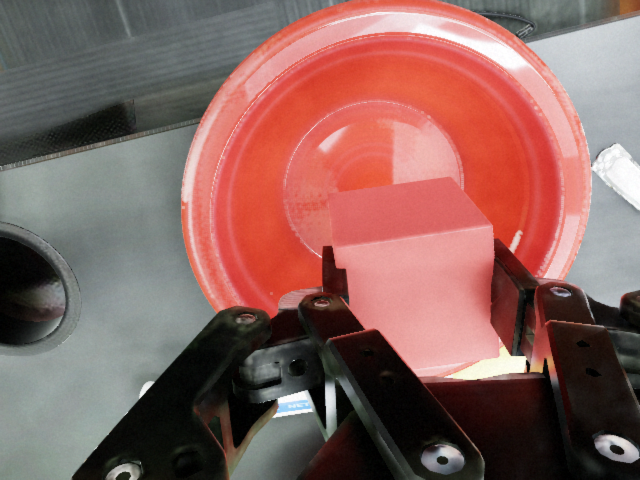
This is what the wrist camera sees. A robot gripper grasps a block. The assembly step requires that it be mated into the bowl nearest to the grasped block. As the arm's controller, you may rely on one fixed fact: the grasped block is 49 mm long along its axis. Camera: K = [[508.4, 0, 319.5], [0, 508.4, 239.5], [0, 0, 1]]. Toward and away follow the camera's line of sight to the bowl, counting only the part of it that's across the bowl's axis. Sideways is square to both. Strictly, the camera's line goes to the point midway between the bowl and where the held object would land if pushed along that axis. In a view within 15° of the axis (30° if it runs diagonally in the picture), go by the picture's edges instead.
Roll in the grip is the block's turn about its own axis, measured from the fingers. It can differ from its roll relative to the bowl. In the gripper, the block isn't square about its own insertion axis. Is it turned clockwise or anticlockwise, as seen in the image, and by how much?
anticlockwise, 5.8°
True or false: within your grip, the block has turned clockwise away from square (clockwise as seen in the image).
False
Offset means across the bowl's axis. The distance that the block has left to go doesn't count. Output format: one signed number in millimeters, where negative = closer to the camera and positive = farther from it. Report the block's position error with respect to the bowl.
-0.7
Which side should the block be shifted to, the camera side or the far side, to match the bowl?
The far side, 0.7 mm.
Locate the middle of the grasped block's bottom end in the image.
x=396, y=240
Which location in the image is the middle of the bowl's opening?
x=387, y=225
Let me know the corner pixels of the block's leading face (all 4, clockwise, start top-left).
x=327, y=193, x=455, y=175, x=459, y=285, x=342, y=300
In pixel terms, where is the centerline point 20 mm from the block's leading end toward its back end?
x=404, y=262
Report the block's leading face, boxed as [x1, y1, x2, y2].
[327, 175, 459, 300]
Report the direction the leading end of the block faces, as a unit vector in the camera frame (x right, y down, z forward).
[-0.01, -0.38, 0.93]
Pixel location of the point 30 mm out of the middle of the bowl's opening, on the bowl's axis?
x=398, y=252
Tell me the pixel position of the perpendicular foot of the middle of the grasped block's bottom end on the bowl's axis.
x=394, y=243
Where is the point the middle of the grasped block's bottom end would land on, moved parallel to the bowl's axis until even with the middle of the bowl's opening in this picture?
x=388, y=223
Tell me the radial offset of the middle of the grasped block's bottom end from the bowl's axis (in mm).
1.1
